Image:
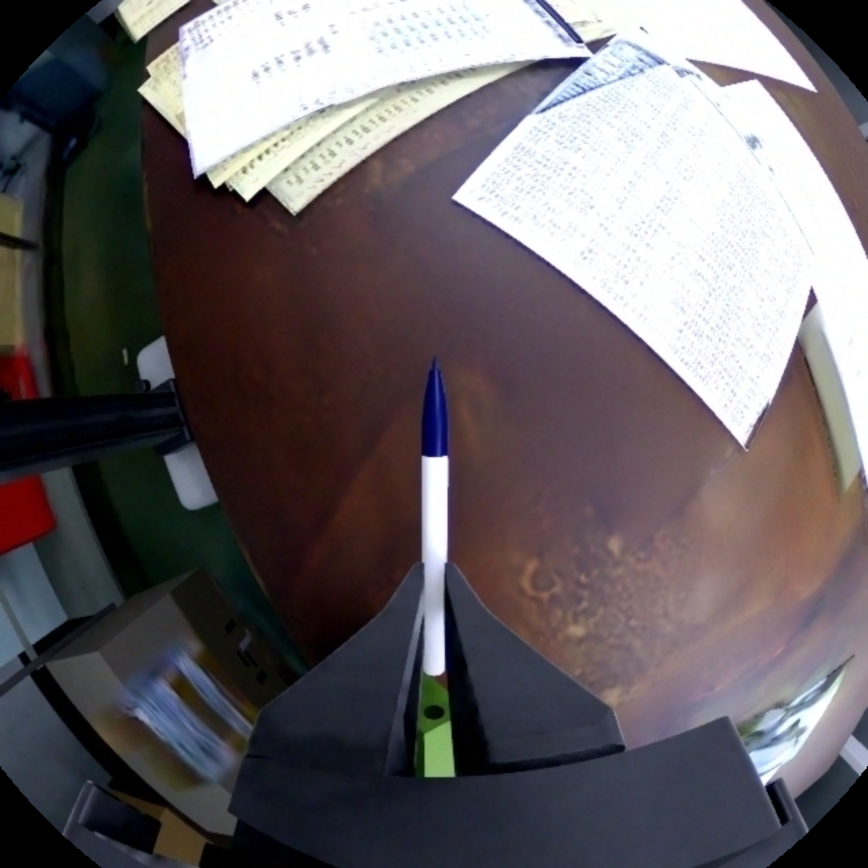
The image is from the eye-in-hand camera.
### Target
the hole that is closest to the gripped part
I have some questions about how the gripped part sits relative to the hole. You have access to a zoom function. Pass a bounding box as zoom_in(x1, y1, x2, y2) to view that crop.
zoom_in(350, 560, 530, 740)
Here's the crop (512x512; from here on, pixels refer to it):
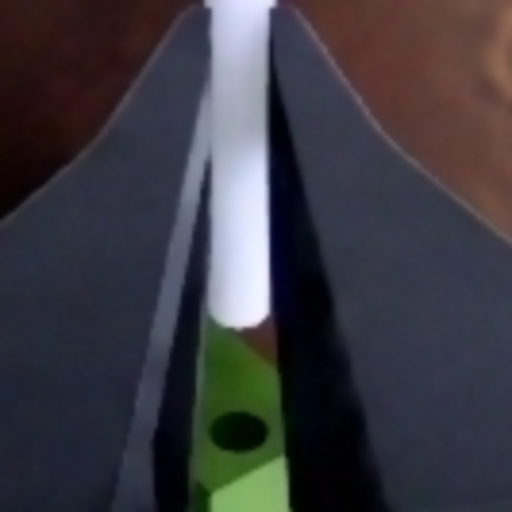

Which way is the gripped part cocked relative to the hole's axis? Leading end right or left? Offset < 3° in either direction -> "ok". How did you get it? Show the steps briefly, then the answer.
Leading end at (238, 308)
30 mm back along its center line: (239, 122)
If it were straight, that would be at (240, 120)
The difference has a component of 1.3 px left
At about 8.74 px/mm, that's 1.3 / 8.74 = 0.1 mm
Its rear end leans asin(0.1 / 30) = 0° that way
So: ok

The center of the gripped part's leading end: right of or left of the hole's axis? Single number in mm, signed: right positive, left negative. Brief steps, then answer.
Leading end at (238, 308), hole at (238, 431)
Gap along the axis ≈ 27.2 mm
Pushed straight in, it lands at (237, 439)
Its miss has a component of 0.8 px left
Scale that way ≈ 7.12 px/mm
Offset = 0.8 / 7.12 = 0.1 mm
So: -0.1
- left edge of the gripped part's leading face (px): (209, 308)
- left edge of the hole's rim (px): (208, 431)
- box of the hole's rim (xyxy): [208, 411, 268, 452]
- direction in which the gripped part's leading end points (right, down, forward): [0.00, 0.99, 0.13]
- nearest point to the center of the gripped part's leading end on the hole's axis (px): (239, 300)
